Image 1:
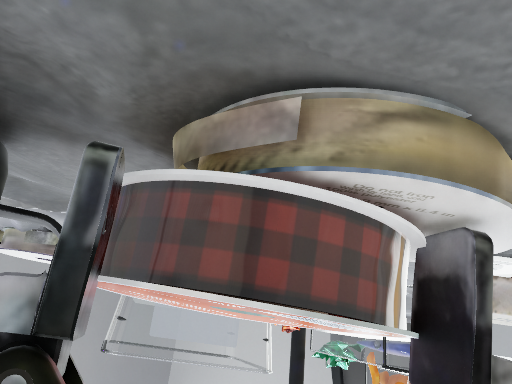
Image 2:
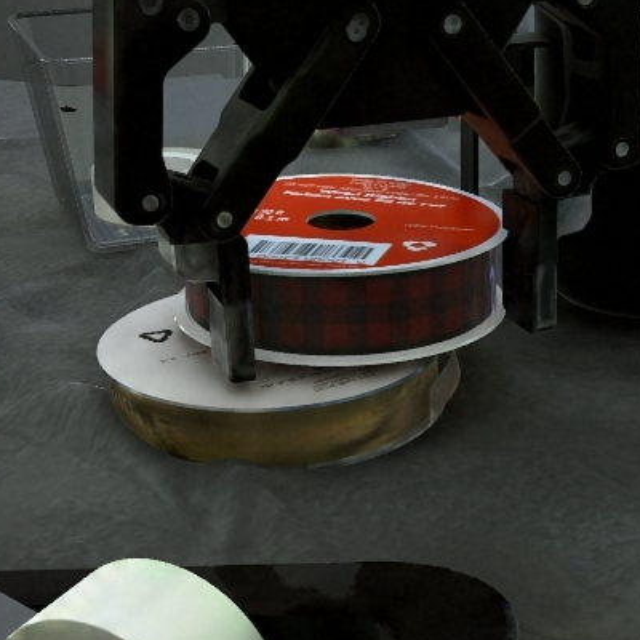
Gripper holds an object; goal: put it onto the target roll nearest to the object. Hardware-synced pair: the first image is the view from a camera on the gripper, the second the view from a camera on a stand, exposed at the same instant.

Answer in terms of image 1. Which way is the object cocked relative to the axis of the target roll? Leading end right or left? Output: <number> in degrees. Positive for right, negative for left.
1.2

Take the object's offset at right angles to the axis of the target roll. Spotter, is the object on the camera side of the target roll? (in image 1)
No

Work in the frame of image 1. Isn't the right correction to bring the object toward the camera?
Yes
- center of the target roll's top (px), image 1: (295, 224)
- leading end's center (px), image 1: (257, 229)
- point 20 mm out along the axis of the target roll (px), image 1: (288, 290)
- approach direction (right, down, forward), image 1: [0.14, -0.94, 0.30]
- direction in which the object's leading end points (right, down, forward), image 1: [0.16, -0.94, 0.30]
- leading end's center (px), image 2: (341, 303)
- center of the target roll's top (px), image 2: (318, 323)
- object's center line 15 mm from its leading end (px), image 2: (340, 255)
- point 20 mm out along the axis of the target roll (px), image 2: (314, 258)
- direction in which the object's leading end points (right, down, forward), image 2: [-0.01, 0.91, 0.41]
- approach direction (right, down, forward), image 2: [0.01, 0.91, 0.42]
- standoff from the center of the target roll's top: 2.1 mm
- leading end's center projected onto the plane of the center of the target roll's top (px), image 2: (342, 310)
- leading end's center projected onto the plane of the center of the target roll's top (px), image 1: (258, 222)

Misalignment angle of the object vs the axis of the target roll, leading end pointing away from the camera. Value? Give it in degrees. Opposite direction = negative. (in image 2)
-0.6

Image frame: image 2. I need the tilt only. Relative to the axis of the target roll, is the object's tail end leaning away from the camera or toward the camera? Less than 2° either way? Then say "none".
none
